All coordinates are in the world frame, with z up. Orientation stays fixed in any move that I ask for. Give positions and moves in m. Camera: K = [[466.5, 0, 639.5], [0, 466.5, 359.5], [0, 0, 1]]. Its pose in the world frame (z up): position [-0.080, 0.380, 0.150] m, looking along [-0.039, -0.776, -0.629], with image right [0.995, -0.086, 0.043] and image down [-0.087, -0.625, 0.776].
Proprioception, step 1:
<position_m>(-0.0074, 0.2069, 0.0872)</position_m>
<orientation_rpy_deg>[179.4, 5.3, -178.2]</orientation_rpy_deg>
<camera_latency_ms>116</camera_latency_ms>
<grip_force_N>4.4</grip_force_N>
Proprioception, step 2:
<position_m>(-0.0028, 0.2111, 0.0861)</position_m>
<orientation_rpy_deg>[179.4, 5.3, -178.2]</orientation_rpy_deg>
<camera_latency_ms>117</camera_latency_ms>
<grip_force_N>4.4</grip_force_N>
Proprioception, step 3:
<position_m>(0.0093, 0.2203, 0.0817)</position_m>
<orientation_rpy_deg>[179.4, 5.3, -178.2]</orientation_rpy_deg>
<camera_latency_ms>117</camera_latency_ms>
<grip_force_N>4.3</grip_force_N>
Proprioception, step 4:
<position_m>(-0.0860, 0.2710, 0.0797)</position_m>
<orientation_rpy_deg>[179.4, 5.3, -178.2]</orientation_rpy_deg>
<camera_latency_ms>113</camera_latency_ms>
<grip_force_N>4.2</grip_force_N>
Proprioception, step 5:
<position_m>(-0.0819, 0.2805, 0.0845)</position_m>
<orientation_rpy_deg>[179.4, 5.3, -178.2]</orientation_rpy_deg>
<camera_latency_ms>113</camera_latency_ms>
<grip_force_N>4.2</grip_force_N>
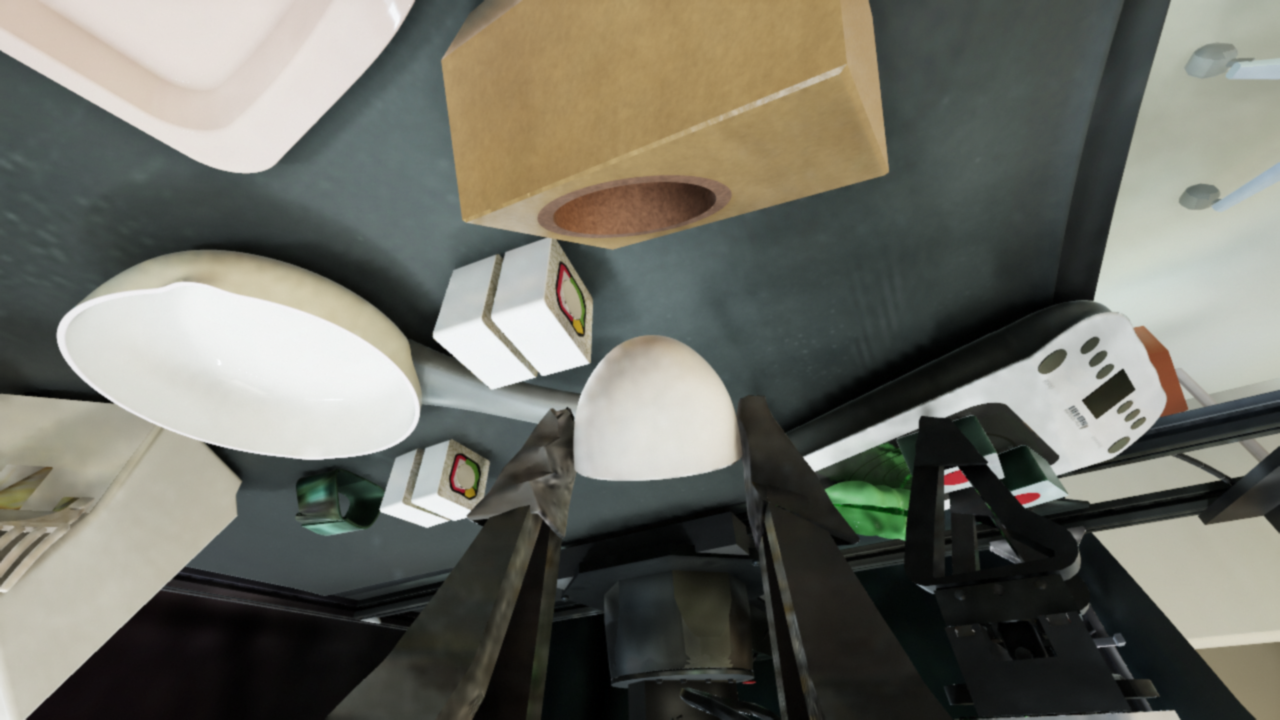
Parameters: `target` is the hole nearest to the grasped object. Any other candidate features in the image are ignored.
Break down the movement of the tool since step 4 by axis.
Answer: (0.0041, 0.0095, 0.0048)

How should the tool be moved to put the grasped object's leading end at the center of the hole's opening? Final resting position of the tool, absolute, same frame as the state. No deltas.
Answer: (-0.0822, 0.2991, 0.0618)

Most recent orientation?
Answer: [179.4, 5.3, -178.2]
